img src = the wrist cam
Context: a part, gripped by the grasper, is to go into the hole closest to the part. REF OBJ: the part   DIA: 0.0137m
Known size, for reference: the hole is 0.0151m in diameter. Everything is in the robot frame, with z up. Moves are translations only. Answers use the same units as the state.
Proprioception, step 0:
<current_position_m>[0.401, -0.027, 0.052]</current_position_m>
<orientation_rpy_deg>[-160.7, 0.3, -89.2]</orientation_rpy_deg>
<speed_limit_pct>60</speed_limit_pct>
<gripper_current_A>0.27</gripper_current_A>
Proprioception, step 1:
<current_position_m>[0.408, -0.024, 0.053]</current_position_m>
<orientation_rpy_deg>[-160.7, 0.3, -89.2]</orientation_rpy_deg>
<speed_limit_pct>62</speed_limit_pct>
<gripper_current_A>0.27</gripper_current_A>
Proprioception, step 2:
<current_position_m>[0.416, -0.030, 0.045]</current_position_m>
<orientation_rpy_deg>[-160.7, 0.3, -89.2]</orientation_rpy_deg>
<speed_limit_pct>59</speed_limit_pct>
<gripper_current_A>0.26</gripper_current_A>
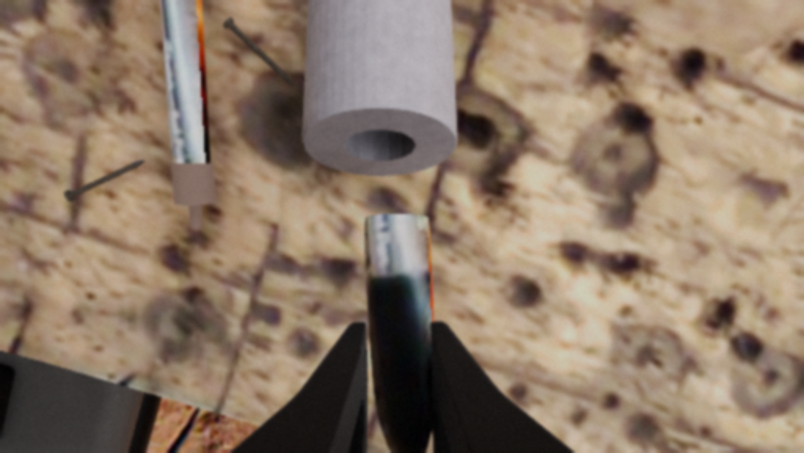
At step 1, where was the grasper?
[0.408, -0.024, 0.053]

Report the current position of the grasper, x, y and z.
[0.416, -0.030, 0.045]

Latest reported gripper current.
0.26 A
